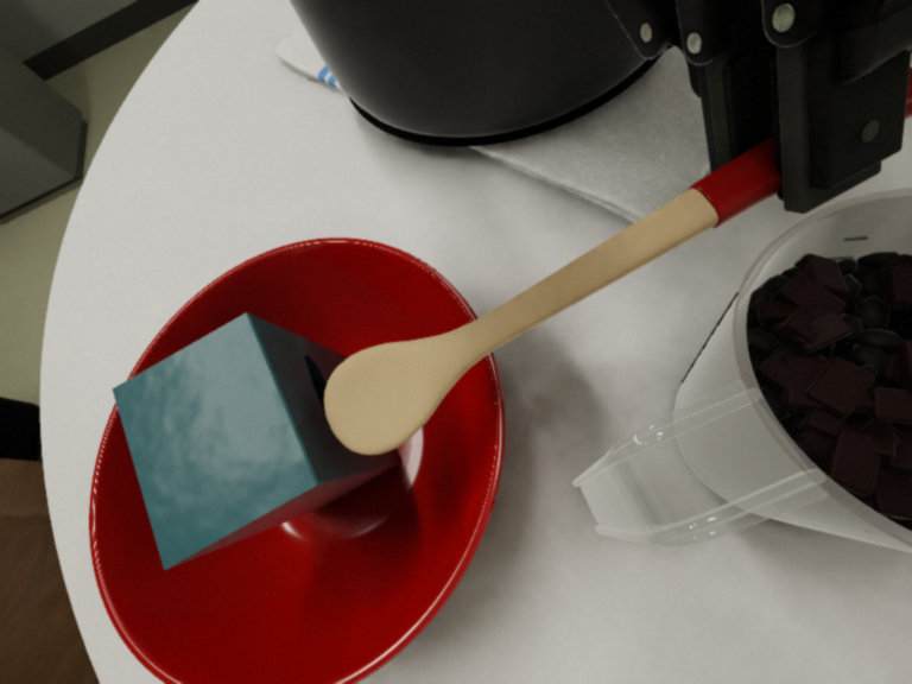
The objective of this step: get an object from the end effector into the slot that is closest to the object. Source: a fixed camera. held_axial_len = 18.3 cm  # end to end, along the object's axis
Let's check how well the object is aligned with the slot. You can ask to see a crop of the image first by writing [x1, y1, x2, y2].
[110, 140, 650, 680]
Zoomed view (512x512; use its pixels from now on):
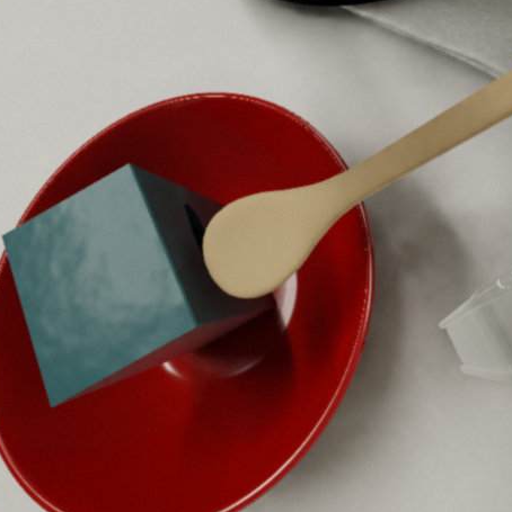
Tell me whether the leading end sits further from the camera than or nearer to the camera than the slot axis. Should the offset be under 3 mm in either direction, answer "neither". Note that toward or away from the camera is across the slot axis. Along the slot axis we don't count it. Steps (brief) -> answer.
Leading end at [210, 269], slot at [204, 244]
Gap along the axis ≈ 6.4 mm
Pushed straight in, it lands at [191, 280]
Its miss has a component of 28.7 px nearer to the camera
Scale that way ≈ 1.23 px/mm
Offset = 28.7 / 1.23 = 23.3 mm
Answer: Nearer
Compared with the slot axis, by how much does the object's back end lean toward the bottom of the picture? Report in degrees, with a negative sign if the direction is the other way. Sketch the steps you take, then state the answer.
Leading end at [210, 269]
50 mm back along its center line: [354, 185]
If it were straight, that would be at [356, 188]
The difference has a component of 3.3 px toward the top of the picture
At about 3.38 px/mm, that's 3.3 / 3.38 = 1.0 mm
Its back end leans asin(1.0 / 50) = 1° that way, so its leading end points toward the bottom of the picture
Answer: -1
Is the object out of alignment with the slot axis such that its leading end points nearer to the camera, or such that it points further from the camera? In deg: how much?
0 deg
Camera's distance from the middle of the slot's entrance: 14.6 cm
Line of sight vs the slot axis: 70 deg
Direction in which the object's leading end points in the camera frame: [-0.86, 0.51, 0.03]
